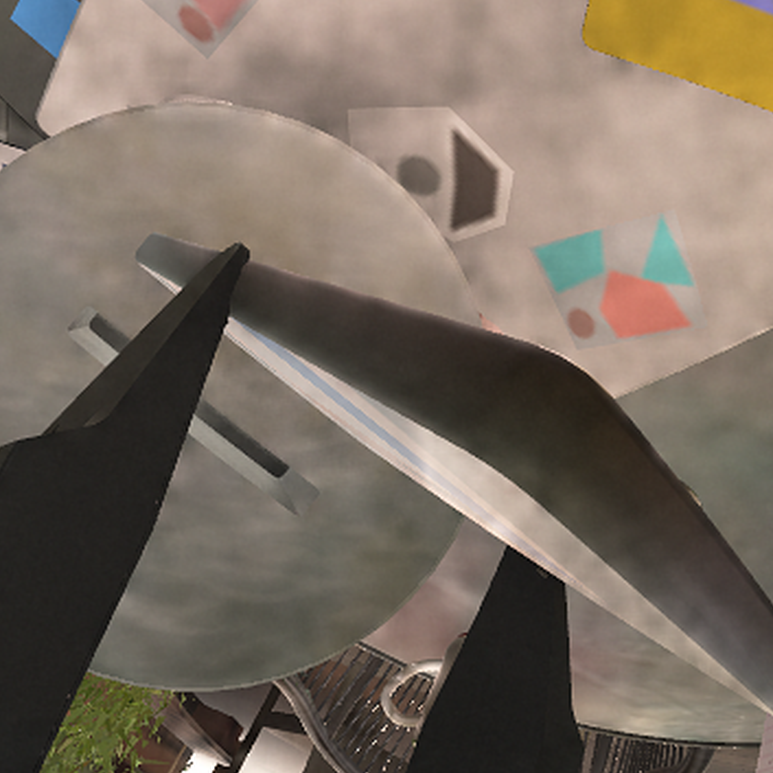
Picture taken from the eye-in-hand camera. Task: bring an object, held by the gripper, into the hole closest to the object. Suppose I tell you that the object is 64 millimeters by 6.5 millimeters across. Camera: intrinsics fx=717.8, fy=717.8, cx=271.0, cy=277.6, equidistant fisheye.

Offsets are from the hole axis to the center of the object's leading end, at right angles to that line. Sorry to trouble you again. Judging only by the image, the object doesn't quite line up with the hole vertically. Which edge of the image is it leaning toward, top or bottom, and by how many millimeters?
Top, 15.9 mm
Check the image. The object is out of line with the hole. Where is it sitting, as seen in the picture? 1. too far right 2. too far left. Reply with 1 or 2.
1
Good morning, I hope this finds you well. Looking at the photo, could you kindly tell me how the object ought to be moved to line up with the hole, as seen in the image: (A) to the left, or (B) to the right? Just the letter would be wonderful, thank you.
A
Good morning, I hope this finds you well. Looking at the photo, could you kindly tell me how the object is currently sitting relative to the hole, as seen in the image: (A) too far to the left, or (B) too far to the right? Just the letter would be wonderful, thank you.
B
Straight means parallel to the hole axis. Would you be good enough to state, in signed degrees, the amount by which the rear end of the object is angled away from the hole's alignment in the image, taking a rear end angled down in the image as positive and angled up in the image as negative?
+8°
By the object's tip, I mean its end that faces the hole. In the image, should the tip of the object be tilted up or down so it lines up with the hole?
down
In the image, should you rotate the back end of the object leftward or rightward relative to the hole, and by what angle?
Leftward, 13°
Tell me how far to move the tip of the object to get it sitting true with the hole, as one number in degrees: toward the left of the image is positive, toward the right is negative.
-13°
